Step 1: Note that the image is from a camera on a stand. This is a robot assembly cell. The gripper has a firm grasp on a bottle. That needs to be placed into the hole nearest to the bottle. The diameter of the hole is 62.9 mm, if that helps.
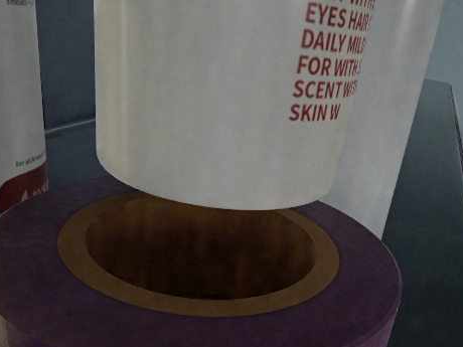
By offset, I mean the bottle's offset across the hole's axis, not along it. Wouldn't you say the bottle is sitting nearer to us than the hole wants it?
Yes
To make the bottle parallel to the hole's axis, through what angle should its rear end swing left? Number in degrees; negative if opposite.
1
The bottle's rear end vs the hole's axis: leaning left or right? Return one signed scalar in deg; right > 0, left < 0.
1
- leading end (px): (220, 166)
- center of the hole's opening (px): (206, 236)
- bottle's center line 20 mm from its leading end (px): (229, 85)
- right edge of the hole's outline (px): (315, 246)
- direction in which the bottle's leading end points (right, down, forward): [-0.16, 0.89, 0.43]
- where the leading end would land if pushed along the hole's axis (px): (213, 242)
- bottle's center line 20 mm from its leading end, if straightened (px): (228, 85)
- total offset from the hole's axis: 4 mm
